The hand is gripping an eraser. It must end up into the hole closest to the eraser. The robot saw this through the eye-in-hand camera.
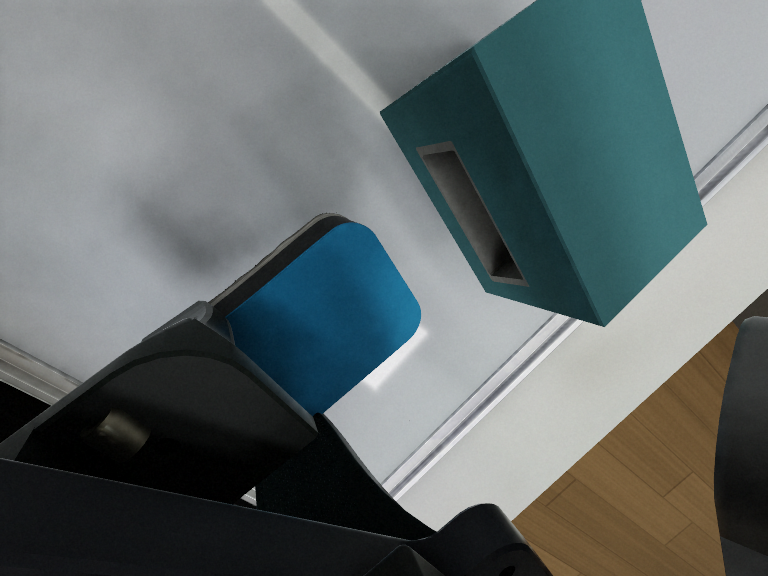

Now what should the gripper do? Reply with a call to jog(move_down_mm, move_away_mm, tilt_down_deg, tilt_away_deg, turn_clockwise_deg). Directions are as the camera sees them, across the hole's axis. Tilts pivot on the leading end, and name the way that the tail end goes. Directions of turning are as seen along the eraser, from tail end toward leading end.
jog(7.3, -1.7, 0, -1, -10)
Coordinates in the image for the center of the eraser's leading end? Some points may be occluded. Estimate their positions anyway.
(388, 262)
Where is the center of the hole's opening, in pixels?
(473, 219)
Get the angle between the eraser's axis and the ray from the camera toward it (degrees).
77°
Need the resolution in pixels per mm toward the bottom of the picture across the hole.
2.8
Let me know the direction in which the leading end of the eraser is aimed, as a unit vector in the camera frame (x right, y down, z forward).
[0.76, -0.63, 0.17]
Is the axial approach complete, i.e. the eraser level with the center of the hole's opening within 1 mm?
No
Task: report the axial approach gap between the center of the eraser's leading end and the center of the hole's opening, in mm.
33.5 mm
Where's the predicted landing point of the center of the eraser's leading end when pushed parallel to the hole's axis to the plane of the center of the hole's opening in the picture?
(458, 205)
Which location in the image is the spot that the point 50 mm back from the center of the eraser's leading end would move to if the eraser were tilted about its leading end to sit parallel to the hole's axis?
(269, 360)
